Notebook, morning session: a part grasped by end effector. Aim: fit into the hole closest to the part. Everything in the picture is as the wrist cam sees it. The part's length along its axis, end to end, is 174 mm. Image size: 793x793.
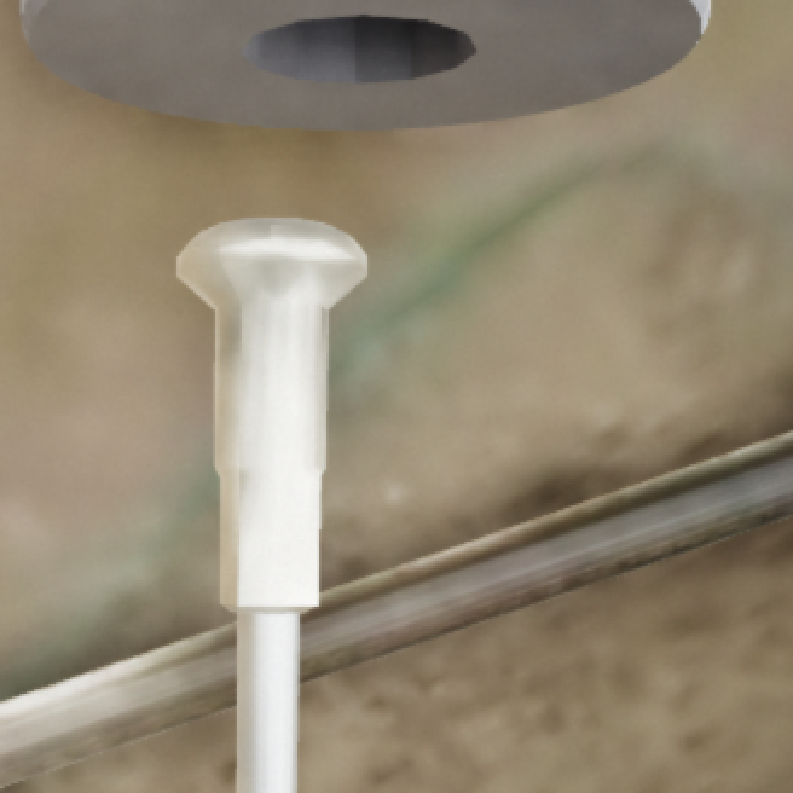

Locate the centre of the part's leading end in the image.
(272, 224)
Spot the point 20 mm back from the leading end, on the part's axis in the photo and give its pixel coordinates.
(268, 639)
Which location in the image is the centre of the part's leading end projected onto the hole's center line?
(354, 212)
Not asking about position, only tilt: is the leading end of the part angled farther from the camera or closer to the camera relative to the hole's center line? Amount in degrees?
Farther, 1 degree
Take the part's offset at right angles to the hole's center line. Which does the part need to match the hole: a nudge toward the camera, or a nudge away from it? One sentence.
It needs a nudge toward the camera.
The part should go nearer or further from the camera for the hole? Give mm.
Nearer, 3.1 mm.
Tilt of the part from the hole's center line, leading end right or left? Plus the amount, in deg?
Left, 1 degree
